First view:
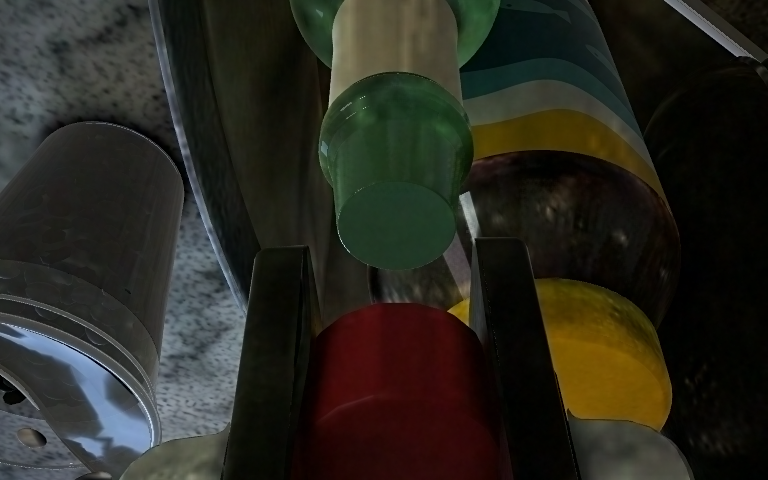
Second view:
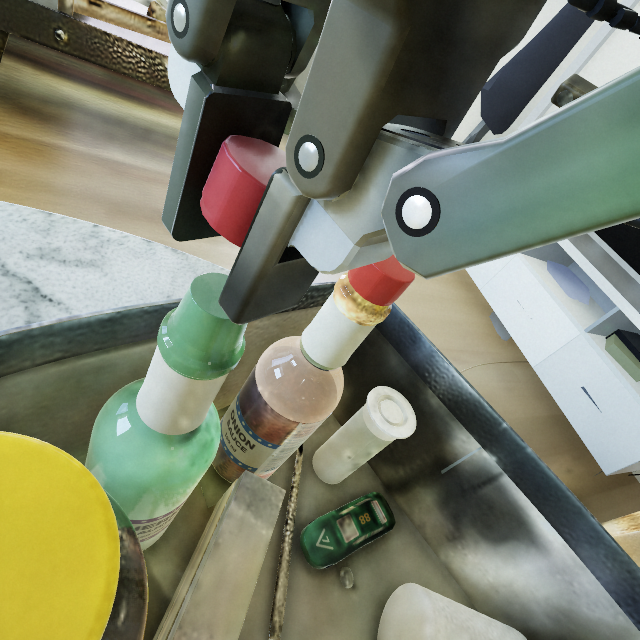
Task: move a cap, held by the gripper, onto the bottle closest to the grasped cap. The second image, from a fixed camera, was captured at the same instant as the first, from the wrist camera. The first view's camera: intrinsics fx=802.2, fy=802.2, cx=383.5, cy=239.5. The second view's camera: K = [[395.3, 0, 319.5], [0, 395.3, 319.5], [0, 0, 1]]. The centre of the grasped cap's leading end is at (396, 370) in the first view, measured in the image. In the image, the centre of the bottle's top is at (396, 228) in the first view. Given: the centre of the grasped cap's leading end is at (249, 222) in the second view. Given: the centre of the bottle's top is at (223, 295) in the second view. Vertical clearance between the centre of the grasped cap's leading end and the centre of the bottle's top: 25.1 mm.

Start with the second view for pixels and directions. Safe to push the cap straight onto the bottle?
Not yet. Swing the cap's rear end 4° left and 2° toward the camera, pivoting on its leading end. Shift the cap 0.13 cm right and 0.14 cm away from the camera. Then slide it straight on.
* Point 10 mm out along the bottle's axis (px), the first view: (396, 275)
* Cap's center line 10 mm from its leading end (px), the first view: (398, 433)
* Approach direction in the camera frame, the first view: [0.01, -0.67, 0.75]
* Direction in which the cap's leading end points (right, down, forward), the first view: [-0.01, -0.61, 0.80]
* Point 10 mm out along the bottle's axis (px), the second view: (235, 268)
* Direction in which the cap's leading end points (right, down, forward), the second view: [-0.52, 0.63, 0.57]
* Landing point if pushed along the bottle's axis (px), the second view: (217, 296)
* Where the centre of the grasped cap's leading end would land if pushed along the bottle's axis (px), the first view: (396, 237)
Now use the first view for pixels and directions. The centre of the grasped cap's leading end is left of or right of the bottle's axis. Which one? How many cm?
Right, 0.01 cm
